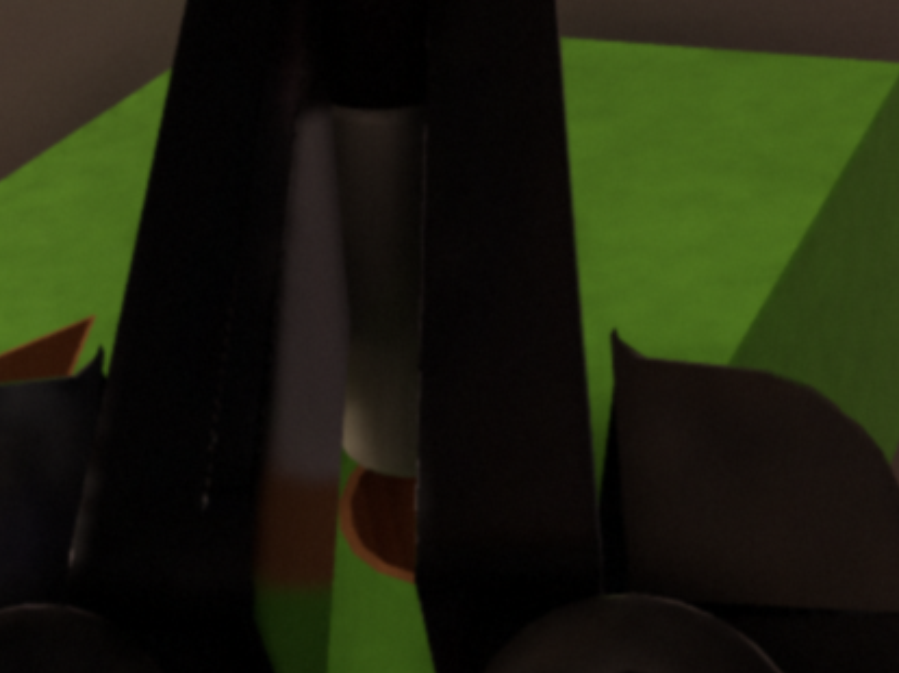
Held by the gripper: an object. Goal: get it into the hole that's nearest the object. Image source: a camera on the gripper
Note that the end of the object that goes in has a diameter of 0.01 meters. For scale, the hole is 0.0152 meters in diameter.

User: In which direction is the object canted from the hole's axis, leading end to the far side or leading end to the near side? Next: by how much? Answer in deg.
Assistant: 1° to the near side
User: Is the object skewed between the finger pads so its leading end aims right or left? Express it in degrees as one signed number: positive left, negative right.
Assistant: 1
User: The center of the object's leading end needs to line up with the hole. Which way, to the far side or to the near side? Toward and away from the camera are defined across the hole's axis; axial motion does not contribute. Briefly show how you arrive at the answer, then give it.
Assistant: Leading end at [414, 432], hole at [461, 491]
Gap along the axis ≈ 6.8 mm
Pushed straight in, it lands at [431, 513]
Its miss has a component of 14.8 px to the near side
Scale that way ≈ 10.19 px/mm
Offset = 14.8 / 10.19 = 1.5 mm
=> Far side
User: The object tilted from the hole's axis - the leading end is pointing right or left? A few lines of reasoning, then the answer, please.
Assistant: Leading end at [414, 432]
20 mm back along its center line: [397, 153]
If it were straight, that would be at [356, 162]
The difference has a component of 42.0 px right
At about 16.8 px/mm, that's 42.0 / 16.8 = 2.5 mm
Its rear end leans asin(2.5 / 20) = 7° that way, so its leading end points left
=> Left
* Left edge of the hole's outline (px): [350, 516]
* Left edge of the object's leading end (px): [337, 441]
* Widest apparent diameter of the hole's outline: 225 px
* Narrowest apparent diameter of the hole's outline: 152 px
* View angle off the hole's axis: 50°
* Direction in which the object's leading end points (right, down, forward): [0.05, 0.93, 0.36]
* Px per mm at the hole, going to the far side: 10.0
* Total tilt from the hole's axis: 7°
